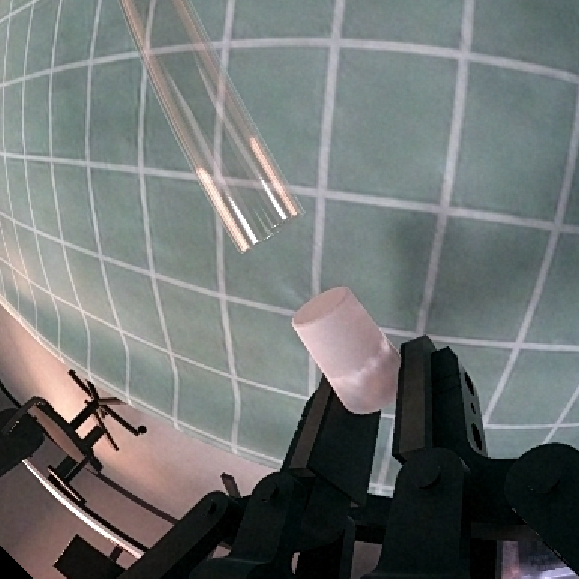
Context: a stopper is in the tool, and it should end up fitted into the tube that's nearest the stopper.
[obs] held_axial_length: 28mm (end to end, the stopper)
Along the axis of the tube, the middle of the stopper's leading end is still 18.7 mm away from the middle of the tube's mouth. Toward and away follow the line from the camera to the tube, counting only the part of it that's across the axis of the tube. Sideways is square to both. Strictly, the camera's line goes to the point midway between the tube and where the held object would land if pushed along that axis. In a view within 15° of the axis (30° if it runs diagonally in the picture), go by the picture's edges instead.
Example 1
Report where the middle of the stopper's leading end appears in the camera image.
(319, 304)

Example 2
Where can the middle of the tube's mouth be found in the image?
(272, 232)

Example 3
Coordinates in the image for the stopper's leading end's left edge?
(290, 323)

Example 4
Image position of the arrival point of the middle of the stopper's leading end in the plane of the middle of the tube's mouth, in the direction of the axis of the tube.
(275, 236)

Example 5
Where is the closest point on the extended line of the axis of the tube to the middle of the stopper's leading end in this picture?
(310, 292)

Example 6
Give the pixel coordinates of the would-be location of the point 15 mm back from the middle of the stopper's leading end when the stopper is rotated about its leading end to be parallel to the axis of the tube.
(351, 351)

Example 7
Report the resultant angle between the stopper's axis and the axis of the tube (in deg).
1
